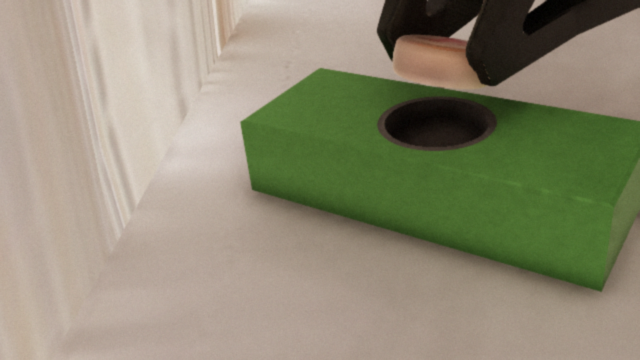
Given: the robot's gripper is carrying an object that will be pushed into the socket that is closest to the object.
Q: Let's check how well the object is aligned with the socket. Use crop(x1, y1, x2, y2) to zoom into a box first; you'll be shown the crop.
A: crop(330, 0, 550, 220)
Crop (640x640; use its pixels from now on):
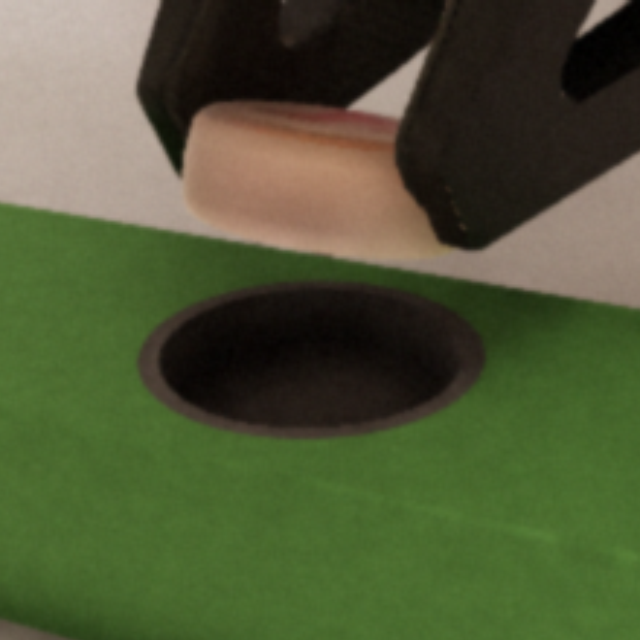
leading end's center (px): [320, 231]
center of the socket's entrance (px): [309, 354]
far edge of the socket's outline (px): [308, 288]
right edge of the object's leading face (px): [462, 251]
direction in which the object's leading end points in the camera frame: [-0.11, 0.94, 0.33]
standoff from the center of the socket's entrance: 11.9 mm
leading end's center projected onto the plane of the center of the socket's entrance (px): [321, 346]
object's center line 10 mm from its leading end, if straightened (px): [319, 128]

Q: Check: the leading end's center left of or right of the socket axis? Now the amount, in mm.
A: right, 1.2 mm

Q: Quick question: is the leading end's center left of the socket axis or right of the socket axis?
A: right

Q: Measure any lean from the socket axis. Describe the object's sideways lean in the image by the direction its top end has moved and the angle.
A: Right, 10.0°

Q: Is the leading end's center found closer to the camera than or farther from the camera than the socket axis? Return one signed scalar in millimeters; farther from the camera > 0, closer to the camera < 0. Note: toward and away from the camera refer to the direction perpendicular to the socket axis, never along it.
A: +1.5

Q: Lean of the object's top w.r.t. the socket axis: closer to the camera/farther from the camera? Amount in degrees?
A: farther, 14.2°

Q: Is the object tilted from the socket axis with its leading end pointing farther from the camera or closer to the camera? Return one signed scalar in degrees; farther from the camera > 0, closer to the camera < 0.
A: -14.2
